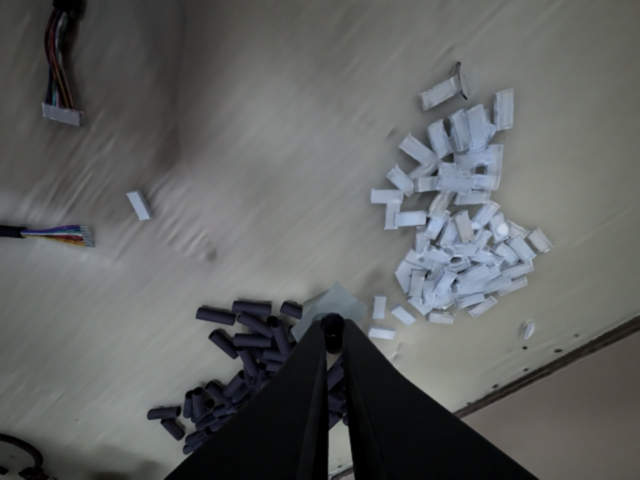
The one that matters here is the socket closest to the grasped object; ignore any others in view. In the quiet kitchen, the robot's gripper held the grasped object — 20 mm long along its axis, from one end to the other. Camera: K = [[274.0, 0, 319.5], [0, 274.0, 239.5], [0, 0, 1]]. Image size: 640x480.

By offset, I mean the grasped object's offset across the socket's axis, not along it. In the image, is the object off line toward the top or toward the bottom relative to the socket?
Toward the bottom

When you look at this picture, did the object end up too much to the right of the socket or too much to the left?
right

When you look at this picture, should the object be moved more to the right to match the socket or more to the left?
left

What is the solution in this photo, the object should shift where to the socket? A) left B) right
A
